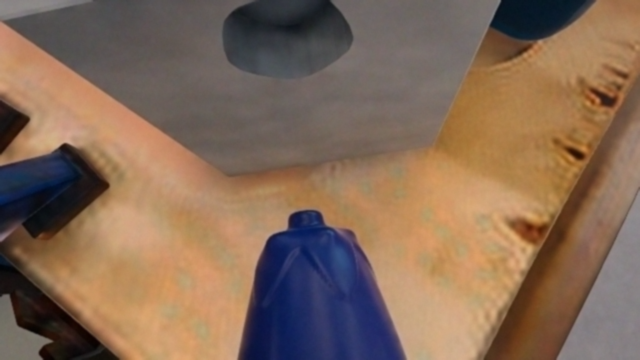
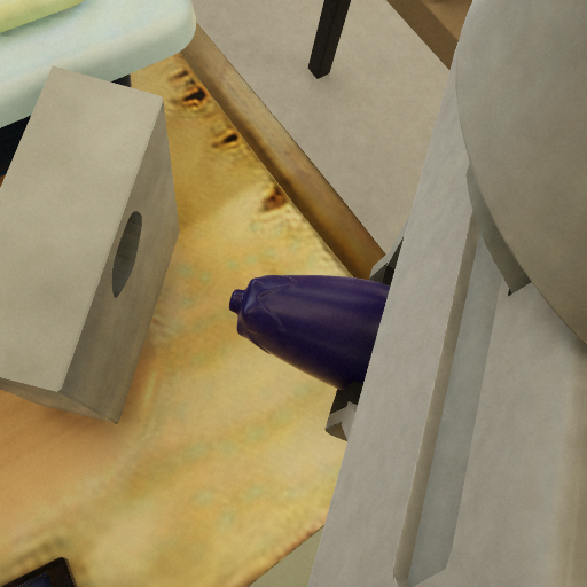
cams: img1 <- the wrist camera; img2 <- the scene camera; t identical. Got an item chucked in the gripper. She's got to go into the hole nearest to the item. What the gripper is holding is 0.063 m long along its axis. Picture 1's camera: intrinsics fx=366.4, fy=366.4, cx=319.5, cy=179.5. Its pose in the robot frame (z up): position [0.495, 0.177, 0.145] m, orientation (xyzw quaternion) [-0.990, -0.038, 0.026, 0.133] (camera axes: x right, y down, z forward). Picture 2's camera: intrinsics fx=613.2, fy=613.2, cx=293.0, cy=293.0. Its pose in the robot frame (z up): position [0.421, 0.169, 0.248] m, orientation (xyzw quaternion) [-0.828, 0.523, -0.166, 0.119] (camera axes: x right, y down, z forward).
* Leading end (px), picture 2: (230,298)
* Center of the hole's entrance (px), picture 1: (287,43)
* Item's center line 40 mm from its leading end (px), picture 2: (352,333)
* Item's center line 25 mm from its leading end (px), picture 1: (318,340)
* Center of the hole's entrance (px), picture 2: (127,253)
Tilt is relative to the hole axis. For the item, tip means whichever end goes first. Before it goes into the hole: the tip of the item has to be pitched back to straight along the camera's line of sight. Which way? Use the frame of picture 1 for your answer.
Away from the lens
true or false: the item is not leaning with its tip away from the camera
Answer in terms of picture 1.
true
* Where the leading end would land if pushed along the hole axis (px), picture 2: (130,272)
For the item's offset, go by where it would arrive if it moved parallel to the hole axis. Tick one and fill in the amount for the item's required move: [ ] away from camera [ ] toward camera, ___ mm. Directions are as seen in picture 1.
Toward camera, 12.0 mm
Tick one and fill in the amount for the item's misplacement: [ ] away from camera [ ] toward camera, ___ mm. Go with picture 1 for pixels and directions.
Away from camera, 12.0 mm
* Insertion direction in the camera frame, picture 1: [-0.11, -0.96, 0.27]
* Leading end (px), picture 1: (304,210)
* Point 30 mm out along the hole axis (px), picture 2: (228,280)
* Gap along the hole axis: 31.4 mm
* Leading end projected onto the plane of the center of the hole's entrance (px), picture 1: (290,76)
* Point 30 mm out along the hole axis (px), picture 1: (302,189)
